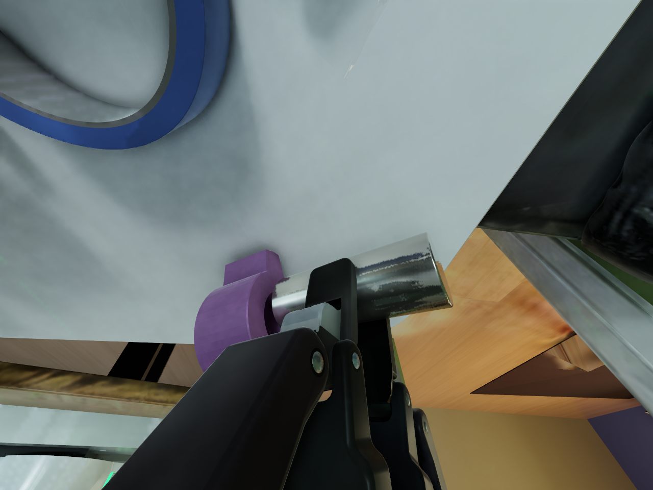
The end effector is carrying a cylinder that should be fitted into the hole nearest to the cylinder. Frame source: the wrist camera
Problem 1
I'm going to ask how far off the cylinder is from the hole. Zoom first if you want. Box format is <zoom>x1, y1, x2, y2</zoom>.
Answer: <zoom>160, 160, 430, 430</zoom>
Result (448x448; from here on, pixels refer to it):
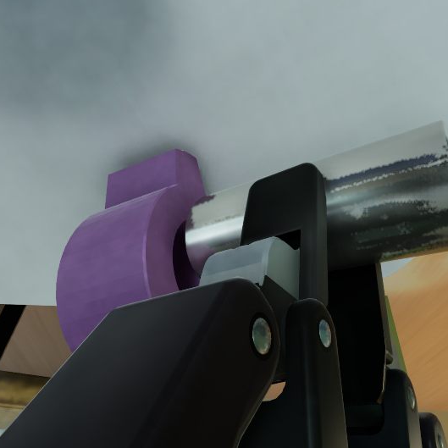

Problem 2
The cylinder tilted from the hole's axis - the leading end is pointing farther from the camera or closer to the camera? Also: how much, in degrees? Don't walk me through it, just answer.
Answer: farther, 12 degrees

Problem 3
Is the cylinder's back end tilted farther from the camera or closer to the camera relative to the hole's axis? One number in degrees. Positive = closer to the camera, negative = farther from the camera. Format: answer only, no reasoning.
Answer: 12

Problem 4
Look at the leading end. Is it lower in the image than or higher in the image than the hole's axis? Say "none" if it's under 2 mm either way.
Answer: higher

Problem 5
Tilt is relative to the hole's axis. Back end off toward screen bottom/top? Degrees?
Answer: Toward screen bottom, 3°

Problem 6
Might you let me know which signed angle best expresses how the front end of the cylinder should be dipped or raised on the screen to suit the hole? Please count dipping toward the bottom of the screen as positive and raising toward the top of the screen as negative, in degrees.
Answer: +3°
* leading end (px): (217, 240)
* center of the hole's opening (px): (202, 265)
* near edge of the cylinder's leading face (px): (184, 248)
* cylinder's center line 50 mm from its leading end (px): (349, 207)
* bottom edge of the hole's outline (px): (213, 315)
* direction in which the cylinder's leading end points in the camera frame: [-0.83, 0.31, 0.46]
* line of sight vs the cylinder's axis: 50 degrees
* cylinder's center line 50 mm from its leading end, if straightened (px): (354, 198)
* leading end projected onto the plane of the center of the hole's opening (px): (196, 246)
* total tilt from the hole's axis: 12 degrees
